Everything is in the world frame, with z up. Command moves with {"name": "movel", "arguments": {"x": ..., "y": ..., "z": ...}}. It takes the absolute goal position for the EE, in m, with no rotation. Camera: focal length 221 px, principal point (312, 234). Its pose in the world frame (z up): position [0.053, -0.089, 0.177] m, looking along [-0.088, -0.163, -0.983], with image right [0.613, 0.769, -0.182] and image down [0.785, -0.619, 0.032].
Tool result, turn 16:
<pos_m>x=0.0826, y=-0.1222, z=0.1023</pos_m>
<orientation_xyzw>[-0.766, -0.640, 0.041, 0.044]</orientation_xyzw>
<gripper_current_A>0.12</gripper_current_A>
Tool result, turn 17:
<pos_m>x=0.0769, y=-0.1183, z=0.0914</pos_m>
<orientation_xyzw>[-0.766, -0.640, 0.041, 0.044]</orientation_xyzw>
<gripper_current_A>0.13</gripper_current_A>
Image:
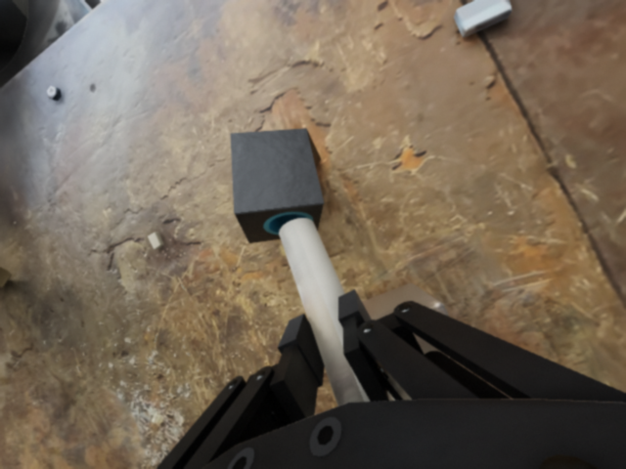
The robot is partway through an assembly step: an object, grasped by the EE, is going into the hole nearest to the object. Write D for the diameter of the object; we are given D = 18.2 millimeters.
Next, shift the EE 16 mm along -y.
{"name": "movel", "arguments": {"x": 0.0769, "y": -0.1343, "z": 0.0914}}

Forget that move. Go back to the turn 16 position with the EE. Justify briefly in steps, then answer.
Now at x=0.0769, y=-0.1183, z=0.0914
Move by x=0.0057, y=-0.0039, z=0.0109
x: 0.0769 + 0.0057 = 0.0826
y: -0.1183 - 0.0039 = -0.1222
z: 0.0914 + 0.0109 = 0.1023
Final answer: {"name": "movel", "arguments": {"x": 0.0826, "y": -0.1222, "z": 0.1023}}

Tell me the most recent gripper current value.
0.13 A
